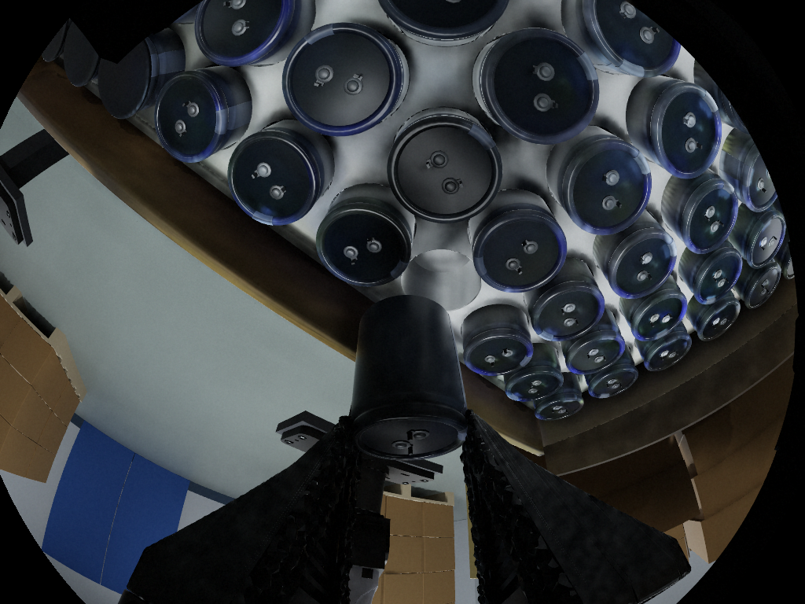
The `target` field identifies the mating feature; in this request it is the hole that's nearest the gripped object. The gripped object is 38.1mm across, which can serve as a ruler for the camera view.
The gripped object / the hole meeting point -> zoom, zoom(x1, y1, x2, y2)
zoom(230, 170, 530, 470)
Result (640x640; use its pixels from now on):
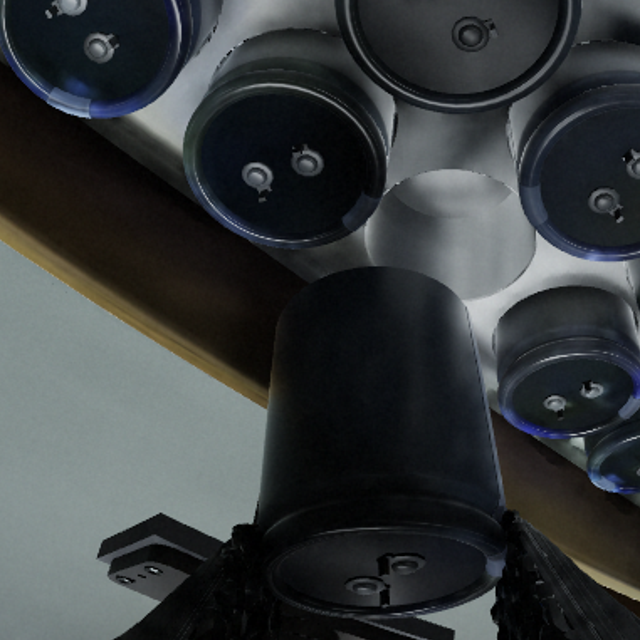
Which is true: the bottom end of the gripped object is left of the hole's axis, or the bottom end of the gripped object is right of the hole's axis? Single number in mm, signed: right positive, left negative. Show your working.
Leading end at (374, 337), hole at (451, 241)
Gap along the axis ≈ 31.9 mm
Pushed straight in, it lands at (388, 233)
Its miss has a component of 63.3 px left
Scale that way ≈ 4.35 px/mm
Offset = 63.3 / 4.35 = 14.6 mm
So: -14.6
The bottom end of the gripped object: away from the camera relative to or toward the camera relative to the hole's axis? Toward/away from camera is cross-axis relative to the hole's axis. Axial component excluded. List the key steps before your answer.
Leading end at (374, 337), hole at (451, 241)
Gap along the axis ≈ 31.9 mm
Pushed straight in, it lands at (388, 233)
Its miss has a component of 4.2 px toward the camera
Scale that way ≈ 3.34 px/mm
Offset = 4.2 / 3.34 = 1.3 mm
So: toward
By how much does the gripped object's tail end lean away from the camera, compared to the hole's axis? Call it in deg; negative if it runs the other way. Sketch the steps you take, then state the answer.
If it were straight, the gripped object would be seen about 49° from end-on
It's seen about 46° from end-on
Its tail end leans 49 - 46 = 3° toward the camera, so its leading end points away from the camera
So: -3
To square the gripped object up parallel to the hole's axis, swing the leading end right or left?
right
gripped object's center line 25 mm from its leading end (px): (379, 444)
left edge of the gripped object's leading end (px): (276, 338)
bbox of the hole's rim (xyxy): [366, 171, 535, 301]
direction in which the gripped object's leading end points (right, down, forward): [-0.02, -0.66, 0.75]
